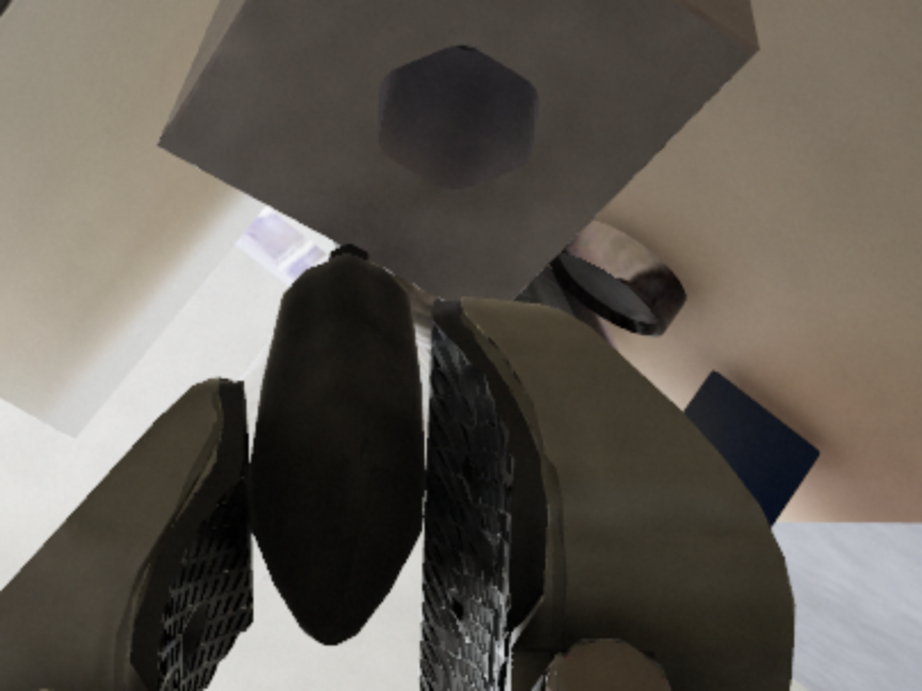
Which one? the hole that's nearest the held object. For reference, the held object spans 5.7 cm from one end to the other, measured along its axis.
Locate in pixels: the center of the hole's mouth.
[457, 120]
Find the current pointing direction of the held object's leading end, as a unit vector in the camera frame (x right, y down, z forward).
[0.01, -0.61, 0.79]
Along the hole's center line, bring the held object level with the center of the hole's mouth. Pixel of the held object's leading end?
[358, 216]
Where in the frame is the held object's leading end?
[349, 261]
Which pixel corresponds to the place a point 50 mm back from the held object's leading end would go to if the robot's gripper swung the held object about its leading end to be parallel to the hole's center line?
[279, 591]
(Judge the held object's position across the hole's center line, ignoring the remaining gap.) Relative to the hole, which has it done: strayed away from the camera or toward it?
away
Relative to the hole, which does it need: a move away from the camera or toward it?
toward
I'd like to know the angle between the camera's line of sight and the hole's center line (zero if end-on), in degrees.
34.3°
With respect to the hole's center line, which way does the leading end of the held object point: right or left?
left
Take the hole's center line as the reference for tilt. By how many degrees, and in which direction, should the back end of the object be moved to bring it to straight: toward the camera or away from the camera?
4.3°, away from the camera
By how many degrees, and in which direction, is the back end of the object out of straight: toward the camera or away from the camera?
4.3°, toward the camera
